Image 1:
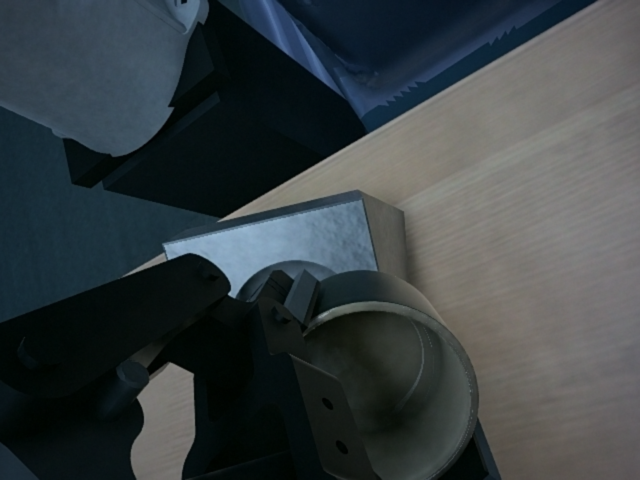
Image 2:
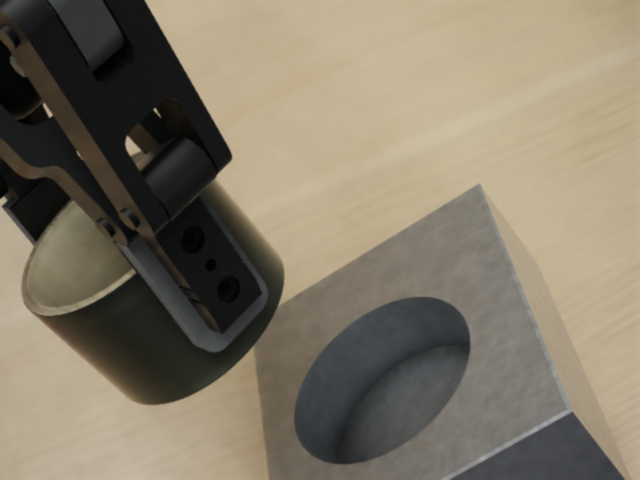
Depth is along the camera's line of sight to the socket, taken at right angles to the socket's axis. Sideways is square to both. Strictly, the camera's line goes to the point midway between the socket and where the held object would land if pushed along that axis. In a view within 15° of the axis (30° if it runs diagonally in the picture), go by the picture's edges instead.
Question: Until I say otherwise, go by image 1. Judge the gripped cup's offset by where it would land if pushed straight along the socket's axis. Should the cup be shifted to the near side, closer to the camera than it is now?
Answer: No
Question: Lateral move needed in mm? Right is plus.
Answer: -25 mm
